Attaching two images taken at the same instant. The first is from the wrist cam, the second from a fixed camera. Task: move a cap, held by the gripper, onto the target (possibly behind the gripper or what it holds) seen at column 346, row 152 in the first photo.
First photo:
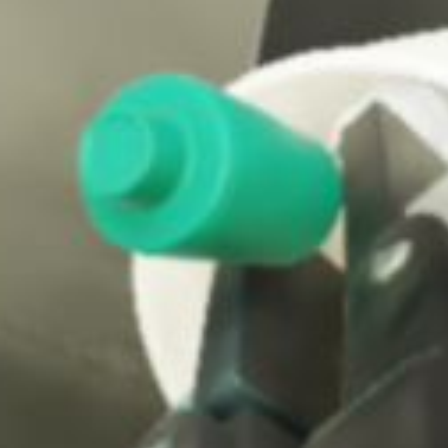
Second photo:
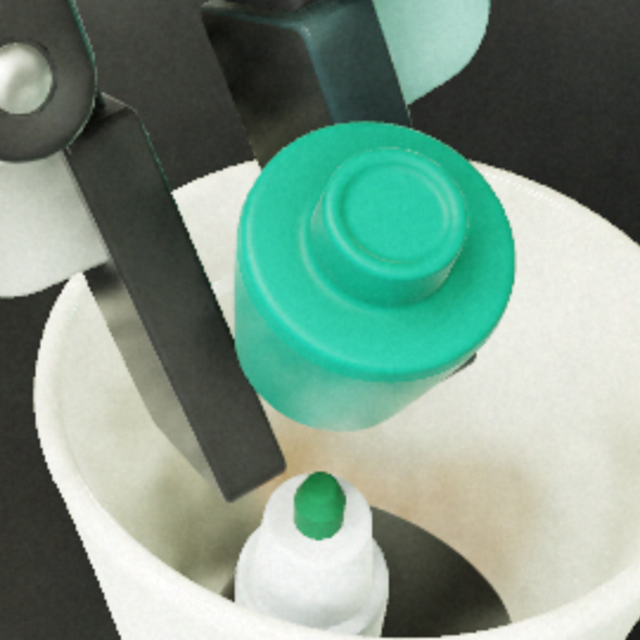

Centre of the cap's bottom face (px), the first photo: [283, 197]
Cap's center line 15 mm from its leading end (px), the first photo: [201, 173]
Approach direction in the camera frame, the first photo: [0.25, -0.24, 0.94]
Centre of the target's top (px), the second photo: [320, 482]
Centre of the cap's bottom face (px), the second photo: [329, 342]
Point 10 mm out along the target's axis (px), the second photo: [322, 417]
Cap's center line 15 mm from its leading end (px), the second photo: [362, 287]
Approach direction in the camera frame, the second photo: [0.08, 0.67, 0.74]
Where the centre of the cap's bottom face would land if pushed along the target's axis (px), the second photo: [326, 480]
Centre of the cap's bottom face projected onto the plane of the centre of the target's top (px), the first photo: [343, 155]
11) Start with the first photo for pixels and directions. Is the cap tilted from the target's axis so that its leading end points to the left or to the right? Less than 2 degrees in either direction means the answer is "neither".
Right
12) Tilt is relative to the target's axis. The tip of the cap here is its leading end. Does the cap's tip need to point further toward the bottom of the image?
No
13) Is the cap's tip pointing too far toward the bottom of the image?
Yes
